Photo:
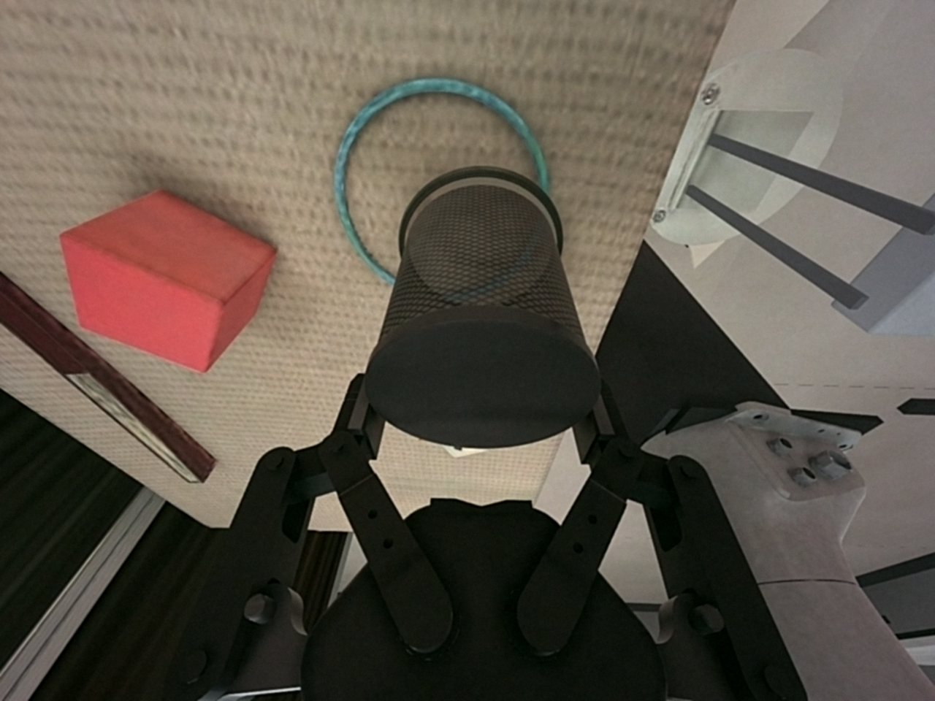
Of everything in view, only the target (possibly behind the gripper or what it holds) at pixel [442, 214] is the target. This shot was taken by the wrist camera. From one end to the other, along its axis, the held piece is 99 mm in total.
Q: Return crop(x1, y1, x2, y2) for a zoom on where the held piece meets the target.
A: crop(210, 0, 770, 560)
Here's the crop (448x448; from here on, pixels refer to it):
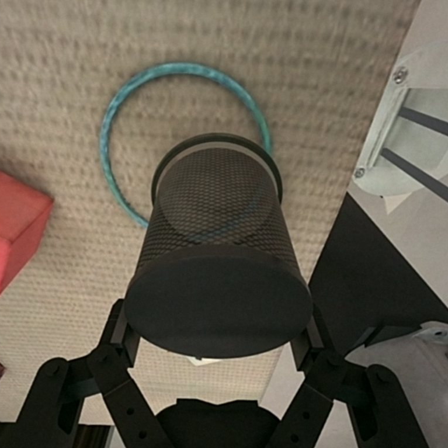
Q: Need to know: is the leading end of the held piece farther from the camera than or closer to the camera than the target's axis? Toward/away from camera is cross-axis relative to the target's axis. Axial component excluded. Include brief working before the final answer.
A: Leading end at (216, 200), target at (185, 171)
Gap along the axis ≈ 31.8 mm
Pushed straight in, it lands at (216, 182)
Its miss has a component of 6.5 px farther from the camera
Scale that way ≈ 1.27 px/mm
Offset = 6.5 / 1.27 = 5.1 mm
Answer: Farther
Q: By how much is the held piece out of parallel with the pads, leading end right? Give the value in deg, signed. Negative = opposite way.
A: 0
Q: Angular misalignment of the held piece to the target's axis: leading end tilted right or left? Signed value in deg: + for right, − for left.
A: -1
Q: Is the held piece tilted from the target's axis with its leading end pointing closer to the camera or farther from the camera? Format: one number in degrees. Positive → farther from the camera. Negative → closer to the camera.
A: -7
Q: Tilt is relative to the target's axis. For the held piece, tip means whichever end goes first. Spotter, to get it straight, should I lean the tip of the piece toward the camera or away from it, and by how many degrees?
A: Away from the camera, 7°
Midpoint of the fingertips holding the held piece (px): (215, 295)
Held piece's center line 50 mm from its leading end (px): (215, 248)
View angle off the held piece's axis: 33°
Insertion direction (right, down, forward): [0.03, -0.68, 0.73]
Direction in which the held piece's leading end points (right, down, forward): [0.03, -0.76, 0.64]
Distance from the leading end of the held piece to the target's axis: 25.0 mm
